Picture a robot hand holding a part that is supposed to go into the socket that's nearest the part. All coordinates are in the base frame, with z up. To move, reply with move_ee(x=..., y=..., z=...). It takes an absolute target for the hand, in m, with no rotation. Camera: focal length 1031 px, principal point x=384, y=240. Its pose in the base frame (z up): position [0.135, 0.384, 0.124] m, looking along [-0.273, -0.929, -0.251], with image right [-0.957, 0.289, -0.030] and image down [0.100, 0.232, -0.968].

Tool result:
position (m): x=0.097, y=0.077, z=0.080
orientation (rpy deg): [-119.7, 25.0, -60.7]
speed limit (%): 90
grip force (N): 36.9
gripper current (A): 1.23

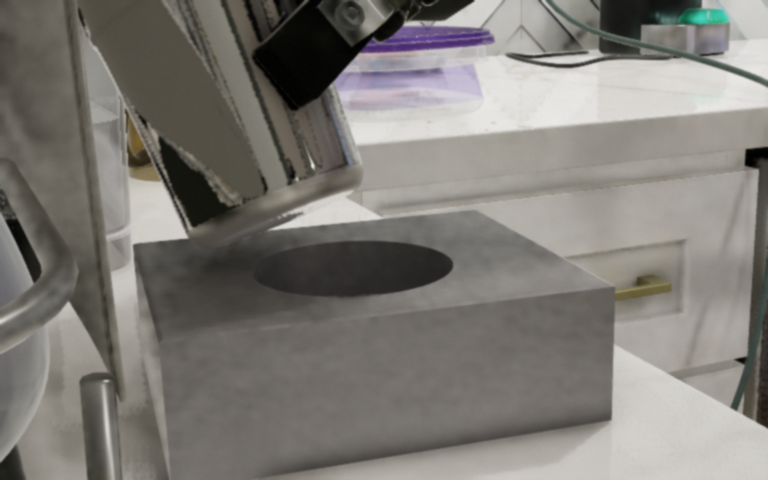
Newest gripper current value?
1.23 A
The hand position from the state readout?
x=0.097, y=0.077, z=0.080
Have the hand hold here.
move_ee(x=0.097, y=0.077, z=0.080)
